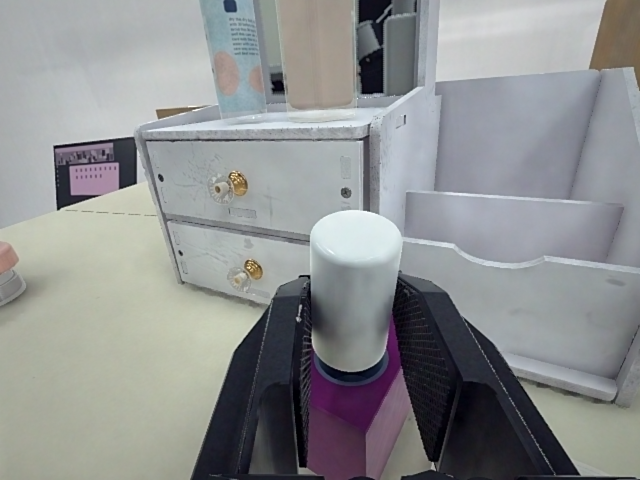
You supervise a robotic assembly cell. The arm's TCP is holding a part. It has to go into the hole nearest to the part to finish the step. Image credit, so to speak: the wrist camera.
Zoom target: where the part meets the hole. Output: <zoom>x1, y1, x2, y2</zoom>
<zoom>150, 90, 510, 450</zoom>
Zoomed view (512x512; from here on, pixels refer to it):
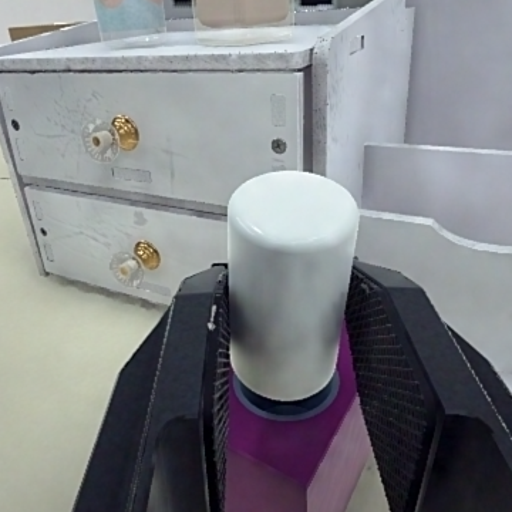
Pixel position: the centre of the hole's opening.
x=285, y=376
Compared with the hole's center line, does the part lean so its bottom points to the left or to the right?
left
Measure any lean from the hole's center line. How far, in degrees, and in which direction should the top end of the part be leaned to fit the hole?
4° to the left
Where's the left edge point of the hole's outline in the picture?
x=238, y=377
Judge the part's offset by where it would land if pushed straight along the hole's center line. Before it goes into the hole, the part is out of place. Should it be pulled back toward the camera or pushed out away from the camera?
Pushed out
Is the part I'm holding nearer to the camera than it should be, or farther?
It's nearer than it should be.
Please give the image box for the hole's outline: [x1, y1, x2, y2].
[238, 344, 333, 415]
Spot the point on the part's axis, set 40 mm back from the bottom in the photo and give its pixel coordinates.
x=292, y=212
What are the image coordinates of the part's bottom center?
x=282, y=353
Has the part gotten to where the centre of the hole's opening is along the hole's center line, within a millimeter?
no
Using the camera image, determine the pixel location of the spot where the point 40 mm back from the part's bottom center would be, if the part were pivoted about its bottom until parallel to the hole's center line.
x=275, y=191
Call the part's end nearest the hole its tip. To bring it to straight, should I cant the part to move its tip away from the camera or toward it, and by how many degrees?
Tip toward the camera, 11°
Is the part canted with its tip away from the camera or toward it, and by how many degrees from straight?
Tip away from the camera, 11°
